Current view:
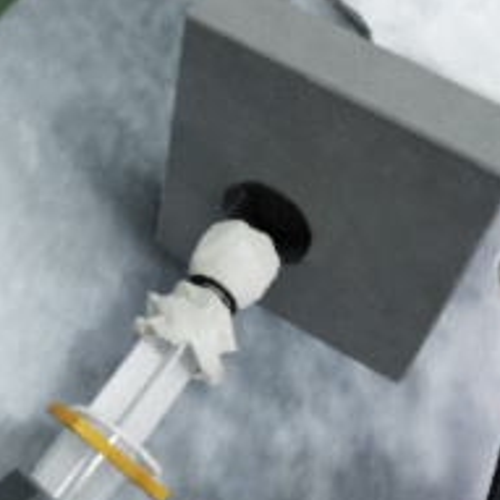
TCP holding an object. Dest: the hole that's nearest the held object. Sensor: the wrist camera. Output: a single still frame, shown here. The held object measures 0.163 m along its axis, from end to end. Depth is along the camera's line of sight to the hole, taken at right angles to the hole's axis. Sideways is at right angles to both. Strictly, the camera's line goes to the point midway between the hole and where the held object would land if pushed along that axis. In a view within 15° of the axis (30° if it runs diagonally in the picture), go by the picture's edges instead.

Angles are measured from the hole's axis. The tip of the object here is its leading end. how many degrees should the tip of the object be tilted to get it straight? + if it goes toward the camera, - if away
-8°
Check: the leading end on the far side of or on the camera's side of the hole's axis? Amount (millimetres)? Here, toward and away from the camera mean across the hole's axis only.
2.8 mm to the far side
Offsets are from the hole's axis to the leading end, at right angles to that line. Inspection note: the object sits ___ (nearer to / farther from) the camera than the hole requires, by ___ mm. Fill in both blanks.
Farther from, 2.8 mm
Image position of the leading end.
(255, 237)
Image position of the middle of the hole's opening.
(266, 224)
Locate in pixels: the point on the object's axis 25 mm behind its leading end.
(198, 316)
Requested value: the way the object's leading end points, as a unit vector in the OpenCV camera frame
[0.51, -0.61, 0.60]
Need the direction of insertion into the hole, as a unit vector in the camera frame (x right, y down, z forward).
[0.51, -0.50, 0.70]
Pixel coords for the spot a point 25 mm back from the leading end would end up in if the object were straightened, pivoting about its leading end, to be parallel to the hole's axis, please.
(198, 306)
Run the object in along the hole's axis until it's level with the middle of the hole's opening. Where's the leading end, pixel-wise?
(261, 229)
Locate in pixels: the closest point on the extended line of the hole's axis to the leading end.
(259, 231)
